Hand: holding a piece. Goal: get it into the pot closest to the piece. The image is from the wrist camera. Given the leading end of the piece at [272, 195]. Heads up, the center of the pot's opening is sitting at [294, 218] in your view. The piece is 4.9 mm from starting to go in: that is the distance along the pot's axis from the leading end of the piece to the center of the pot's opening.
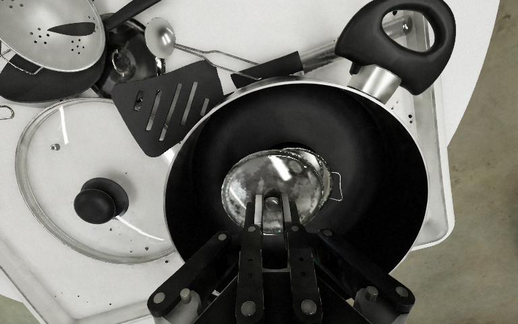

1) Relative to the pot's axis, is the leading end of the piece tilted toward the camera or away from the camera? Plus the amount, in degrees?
toward, 6 degrees

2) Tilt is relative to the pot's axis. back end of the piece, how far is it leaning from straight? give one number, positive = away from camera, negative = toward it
+6°

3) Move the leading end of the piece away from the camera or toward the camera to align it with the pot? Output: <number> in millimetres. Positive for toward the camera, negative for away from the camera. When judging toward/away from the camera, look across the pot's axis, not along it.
-29.5

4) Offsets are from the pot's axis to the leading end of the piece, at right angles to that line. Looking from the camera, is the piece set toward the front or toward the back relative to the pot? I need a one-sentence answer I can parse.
It is set toward the front.
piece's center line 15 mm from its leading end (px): [273, 206]
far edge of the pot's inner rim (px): [308, 309]
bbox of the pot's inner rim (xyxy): [166, 83, 428, 310]
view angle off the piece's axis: 35 degrees
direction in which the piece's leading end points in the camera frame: [0.00, -0.45, 0.89]
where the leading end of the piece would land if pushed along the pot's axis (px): [272, 193]
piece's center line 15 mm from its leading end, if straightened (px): [273, 204]
